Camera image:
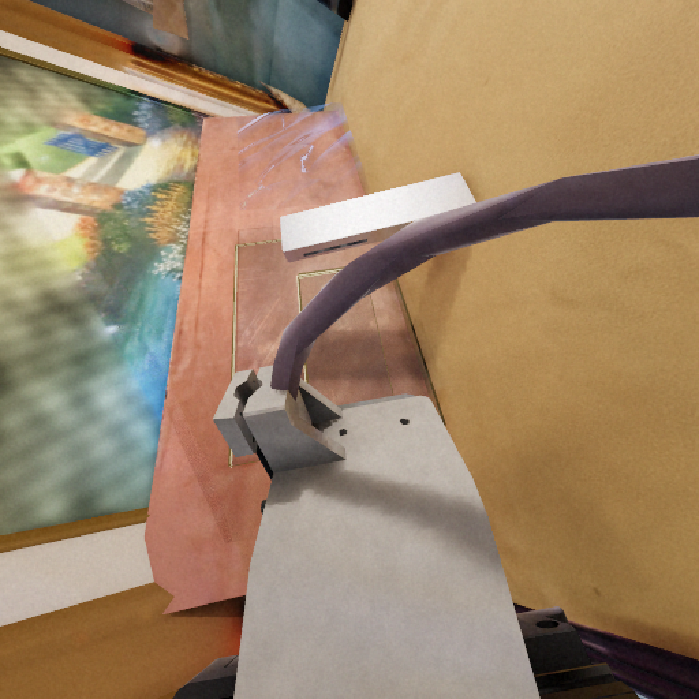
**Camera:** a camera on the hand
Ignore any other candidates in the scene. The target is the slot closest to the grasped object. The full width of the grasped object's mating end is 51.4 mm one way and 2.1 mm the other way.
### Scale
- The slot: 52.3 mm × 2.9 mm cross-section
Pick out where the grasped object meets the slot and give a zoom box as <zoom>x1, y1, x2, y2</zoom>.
<zoom>160, 100, 430, 370</zoom>
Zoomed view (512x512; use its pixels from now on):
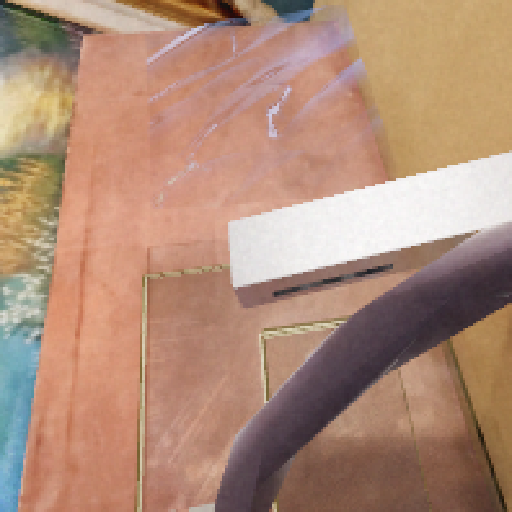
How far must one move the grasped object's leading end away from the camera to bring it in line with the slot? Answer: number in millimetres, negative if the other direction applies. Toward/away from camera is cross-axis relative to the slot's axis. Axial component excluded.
2.3
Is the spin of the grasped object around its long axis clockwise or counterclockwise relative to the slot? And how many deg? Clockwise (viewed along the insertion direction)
Clockwise, 4°
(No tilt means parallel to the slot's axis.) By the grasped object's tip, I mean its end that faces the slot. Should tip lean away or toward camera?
away
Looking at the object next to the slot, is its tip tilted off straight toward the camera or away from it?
Its tip is tilted off toward the camera.
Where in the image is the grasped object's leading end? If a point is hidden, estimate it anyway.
[323, 320]
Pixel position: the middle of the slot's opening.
[332, 280]
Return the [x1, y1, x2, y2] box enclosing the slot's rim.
[271, 263, 393, 297]
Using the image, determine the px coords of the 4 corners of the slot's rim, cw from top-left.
[271, 292], [392, 263], [393, 268], [273, 297]
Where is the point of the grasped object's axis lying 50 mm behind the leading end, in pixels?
[340, 431]
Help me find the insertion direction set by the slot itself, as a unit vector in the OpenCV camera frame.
[-0.16, -0.90, 0.40]
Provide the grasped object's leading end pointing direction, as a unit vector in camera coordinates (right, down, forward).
[-0.15, -0.92, 0.37]
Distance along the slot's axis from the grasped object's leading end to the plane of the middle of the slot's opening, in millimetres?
22.4 mm
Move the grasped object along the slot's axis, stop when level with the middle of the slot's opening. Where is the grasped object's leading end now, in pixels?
[316, 279]
